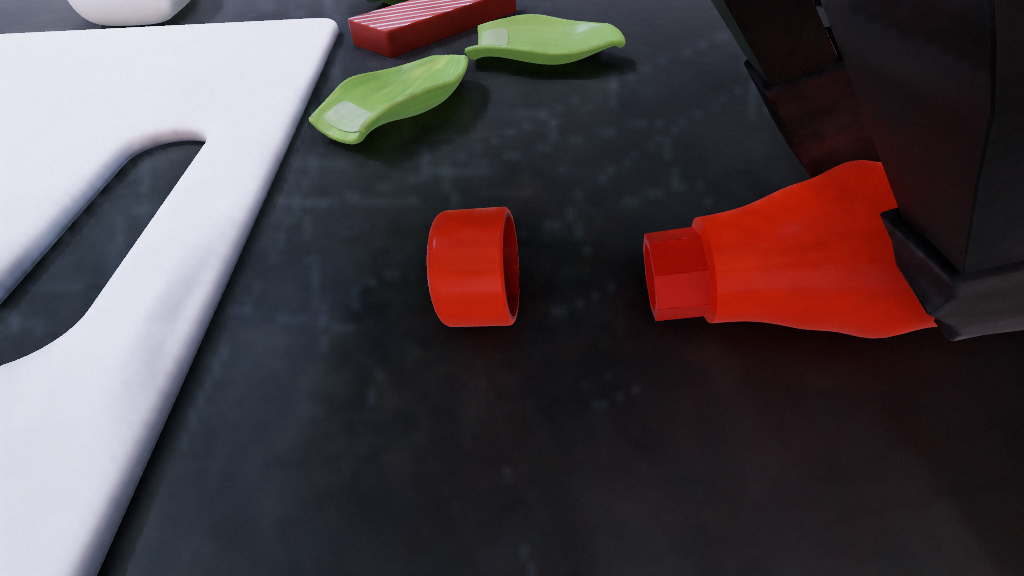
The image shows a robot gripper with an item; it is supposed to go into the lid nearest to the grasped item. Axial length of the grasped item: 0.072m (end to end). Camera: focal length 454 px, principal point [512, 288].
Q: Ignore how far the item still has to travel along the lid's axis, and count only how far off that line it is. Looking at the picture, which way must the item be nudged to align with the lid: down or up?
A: Up
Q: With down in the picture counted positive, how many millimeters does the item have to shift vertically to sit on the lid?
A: -3 mm
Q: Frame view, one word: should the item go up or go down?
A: up
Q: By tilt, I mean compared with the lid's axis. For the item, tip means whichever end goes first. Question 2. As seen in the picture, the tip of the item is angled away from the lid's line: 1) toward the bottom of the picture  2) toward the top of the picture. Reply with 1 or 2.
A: 1
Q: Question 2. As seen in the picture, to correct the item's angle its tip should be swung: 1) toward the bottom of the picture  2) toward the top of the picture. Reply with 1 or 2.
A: 2
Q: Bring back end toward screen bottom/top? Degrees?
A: Toward screen bottom, 5.3°
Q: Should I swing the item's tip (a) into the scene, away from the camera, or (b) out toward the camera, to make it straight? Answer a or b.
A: b
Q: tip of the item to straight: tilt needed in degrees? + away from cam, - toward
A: -2.9°
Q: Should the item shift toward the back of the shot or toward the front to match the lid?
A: Toward the front
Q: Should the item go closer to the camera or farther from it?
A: Closer
